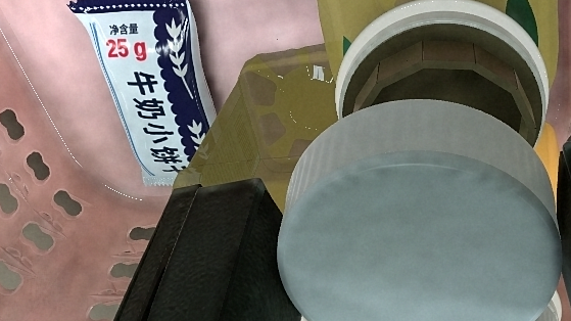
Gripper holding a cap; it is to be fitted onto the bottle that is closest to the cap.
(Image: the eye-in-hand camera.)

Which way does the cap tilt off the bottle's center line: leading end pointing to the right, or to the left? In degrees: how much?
0°
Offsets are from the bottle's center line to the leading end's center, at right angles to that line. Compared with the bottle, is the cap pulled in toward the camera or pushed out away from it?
Pulled in
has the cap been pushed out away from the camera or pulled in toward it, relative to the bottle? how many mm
pulled in toward the camera, 2.4 mm
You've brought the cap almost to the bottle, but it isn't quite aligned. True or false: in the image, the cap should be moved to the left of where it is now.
False
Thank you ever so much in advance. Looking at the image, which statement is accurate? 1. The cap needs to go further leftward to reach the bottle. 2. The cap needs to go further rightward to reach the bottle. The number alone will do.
2
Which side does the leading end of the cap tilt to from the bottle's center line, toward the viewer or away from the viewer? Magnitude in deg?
1° toward
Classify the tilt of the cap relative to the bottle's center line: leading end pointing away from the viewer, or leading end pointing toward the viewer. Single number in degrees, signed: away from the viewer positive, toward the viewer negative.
-1
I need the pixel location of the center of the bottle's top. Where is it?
[442, 145]
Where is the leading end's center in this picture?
[418, 215]
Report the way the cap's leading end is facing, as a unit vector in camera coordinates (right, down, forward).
[0.06, -0.62, 0.78]
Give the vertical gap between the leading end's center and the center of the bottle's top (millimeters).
23.3
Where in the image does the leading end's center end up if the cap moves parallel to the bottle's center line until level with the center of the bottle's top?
[420, 134]
